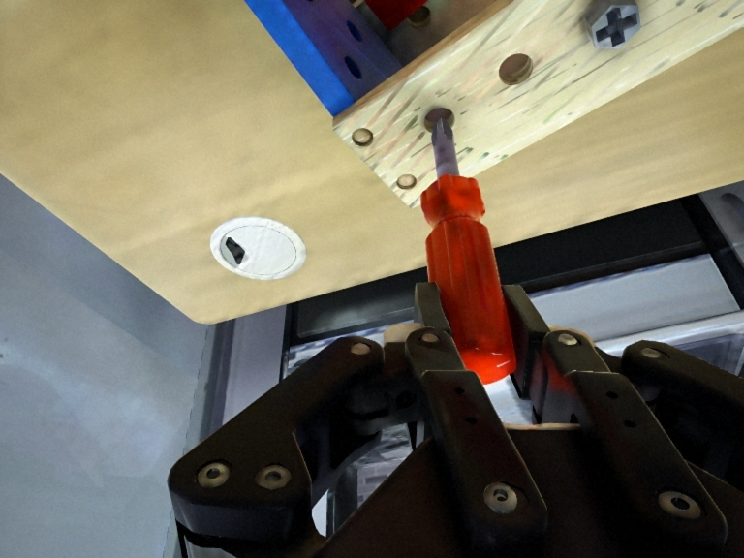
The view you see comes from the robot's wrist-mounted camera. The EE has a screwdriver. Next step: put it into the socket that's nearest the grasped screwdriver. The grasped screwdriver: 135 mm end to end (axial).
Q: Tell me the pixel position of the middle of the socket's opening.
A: [439, 121]
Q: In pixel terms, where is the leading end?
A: [440, 121]
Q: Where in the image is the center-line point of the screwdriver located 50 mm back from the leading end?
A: [450, 189]
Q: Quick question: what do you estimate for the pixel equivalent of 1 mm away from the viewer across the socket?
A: 1.7
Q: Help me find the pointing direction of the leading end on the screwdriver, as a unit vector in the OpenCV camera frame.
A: [0.01, -0.76, 0.65]
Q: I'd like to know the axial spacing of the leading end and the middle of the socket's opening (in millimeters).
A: 5.1 mm
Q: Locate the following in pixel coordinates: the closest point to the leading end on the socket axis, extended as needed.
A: [440, 127]
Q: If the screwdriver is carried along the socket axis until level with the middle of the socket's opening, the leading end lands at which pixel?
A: [439, 115]
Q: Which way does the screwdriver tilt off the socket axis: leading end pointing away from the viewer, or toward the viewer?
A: away
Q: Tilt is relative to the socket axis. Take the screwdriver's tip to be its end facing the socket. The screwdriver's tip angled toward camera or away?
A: away
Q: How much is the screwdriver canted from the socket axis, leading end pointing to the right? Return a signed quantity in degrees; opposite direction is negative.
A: 1
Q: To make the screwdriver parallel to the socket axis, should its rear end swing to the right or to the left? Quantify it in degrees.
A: right, 1 degree
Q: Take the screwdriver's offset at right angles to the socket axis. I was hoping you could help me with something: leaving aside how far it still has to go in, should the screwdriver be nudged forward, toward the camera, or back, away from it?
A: back
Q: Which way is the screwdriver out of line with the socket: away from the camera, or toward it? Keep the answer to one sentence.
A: It is out of line toward the camera.
